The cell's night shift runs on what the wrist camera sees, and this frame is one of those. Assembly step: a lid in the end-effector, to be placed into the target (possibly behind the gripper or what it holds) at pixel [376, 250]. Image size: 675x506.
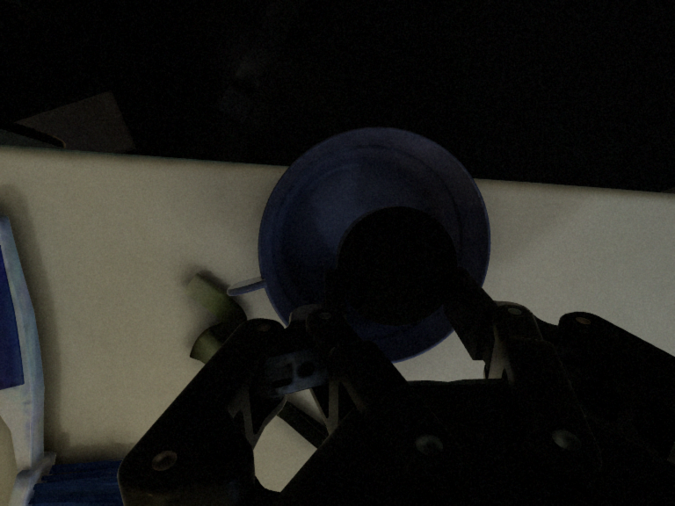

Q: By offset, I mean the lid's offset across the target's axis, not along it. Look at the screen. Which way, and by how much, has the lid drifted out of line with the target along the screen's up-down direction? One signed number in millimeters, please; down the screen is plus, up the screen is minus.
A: +4.9 mm
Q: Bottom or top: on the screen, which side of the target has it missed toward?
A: bottom
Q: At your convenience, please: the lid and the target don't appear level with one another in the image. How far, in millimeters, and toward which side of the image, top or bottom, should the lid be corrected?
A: Toward the top, 4.9 mm
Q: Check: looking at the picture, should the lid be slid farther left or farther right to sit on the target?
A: Farther left
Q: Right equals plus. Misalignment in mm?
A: 5.6 mm
